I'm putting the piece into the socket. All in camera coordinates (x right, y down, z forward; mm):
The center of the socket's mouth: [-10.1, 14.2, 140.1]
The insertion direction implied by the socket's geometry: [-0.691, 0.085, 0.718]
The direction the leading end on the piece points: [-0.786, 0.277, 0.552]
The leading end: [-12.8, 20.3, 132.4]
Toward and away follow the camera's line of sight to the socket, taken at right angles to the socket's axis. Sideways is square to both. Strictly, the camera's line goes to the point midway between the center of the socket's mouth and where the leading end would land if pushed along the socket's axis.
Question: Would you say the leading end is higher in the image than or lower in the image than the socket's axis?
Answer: lower
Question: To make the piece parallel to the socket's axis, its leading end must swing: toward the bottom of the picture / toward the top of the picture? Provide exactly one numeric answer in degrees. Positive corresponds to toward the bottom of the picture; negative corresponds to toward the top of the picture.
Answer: -12.3
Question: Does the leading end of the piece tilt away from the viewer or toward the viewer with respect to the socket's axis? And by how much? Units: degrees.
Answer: 9.7° toward
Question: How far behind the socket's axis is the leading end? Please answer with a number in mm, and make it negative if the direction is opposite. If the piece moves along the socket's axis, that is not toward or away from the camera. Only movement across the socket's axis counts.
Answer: -6.6
